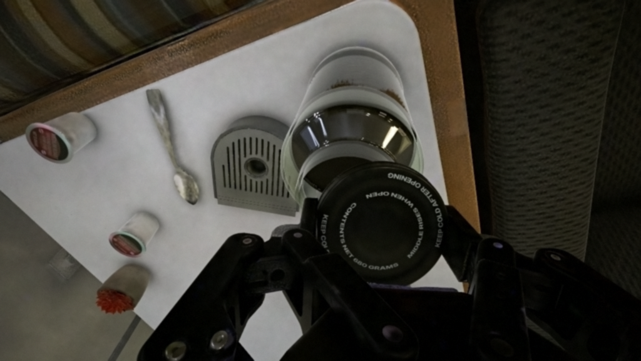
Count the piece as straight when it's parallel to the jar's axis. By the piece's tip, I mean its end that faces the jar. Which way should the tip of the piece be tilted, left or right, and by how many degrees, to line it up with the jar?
Right, 7 degrees
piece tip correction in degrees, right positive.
7
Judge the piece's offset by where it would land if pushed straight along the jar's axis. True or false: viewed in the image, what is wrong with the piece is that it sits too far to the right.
True
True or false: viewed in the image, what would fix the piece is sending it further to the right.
False
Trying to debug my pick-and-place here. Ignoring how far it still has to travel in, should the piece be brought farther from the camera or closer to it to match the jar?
Closer
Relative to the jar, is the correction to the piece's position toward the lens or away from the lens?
Toward the lens
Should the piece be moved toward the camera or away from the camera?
toward the camera
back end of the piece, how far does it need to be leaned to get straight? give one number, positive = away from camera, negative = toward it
+21°
